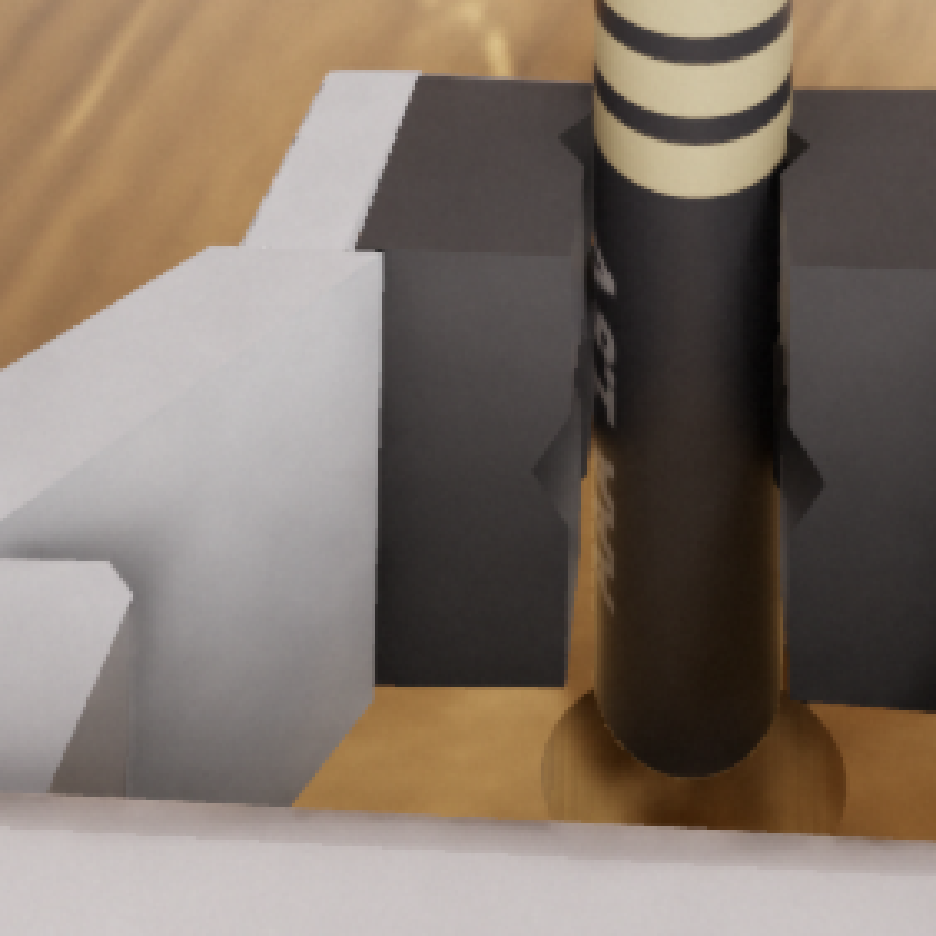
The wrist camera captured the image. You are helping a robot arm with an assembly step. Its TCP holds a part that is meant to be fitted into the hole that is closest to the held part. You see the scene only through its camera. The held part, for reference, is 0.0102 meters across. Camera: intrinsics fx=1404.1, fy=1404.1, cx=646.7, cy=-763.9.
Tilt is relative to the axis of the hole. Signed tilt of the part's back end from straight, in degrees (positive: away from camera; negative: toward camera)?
-22°
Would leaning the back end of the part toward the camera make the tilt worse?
Yes
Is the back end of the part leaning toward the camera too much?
Yes
